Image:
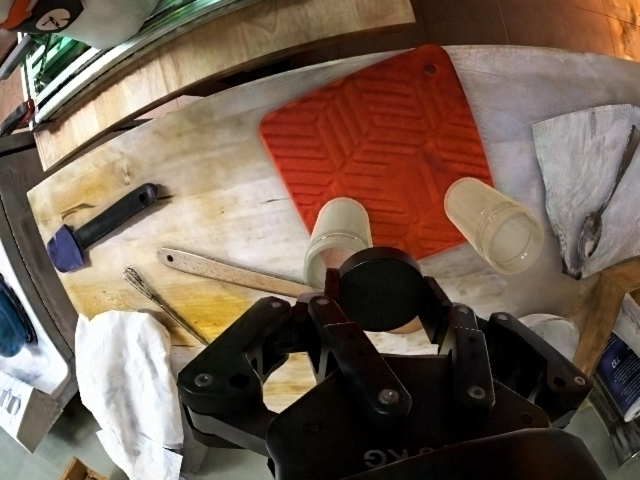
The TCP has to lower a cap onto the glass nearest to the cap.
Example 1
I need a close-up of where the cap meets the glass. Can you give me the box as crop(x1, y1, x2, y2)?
crop(240, 160, 460, 380)
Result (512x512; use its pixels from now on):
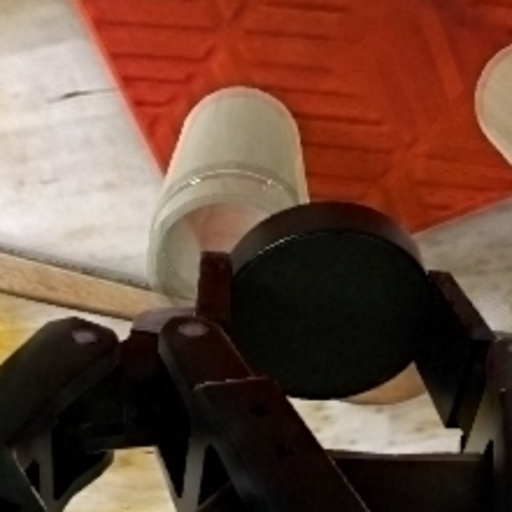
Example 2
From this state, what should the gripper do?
Swing the cap's back end 5° nearer to the camera, pivoting on its leading end. Move the cap 24 mm to the left and 3 mm further from the camera. Then slide it straight on.
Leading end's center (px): (324, 291)
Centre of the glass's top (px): (227, 269)
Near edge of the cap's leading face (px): (326, 200)
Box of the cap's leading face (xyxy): [220, 200, 426, 368]
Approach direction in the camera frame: [0.10, -0.39, 0.92]
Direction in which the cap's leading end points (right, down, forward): [0.09, -0.46, 0.88]
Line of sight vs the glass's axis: 30°
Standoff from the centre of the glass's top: 18 mm
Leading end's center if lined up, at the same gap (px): (224, 305)
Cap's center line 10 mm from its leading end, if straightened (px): (327, 314)
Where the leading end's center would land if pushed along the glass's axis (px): (319, 256)
